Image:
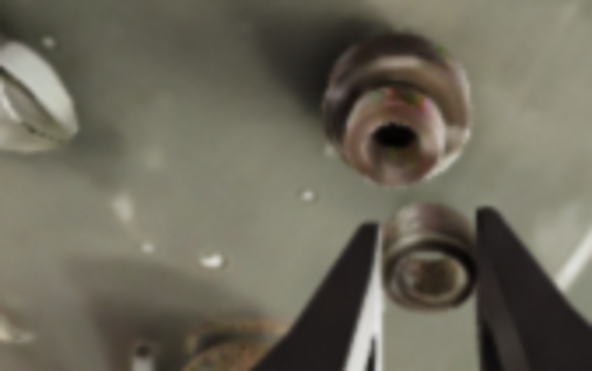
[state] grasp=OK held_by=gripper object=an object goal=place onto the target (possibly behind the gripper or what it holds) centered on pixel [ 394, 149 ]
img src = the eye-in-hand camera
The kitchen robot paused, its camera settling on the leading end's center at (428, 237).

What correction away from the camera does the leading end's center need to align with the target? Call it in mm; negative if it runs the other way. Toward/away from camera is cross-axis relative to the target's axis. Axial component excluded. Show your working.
Leading end at (428, 237), target at (394, 149)
Gap along the axis ≈ 20.6 mm
Pushed straight on, it lands at (427, 161)
Its miss has a component of 11.5 px away from the camera
Scale that way ≈ 4.34 px/mm
Offset = 11.5 / 4.34 = 2.6 mm
Answer: -2.6
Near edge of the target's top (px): (395, 106)
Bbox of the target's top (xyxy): [344, 106, 443, 189]
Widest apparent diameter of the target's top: 99 px
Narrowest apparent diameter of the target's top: 82 px
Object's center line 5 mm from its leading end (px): (428, 260)
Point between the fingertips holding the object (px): (428, 244)
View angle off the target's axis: 35°
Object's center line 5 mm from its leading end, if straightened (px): (428, 259)
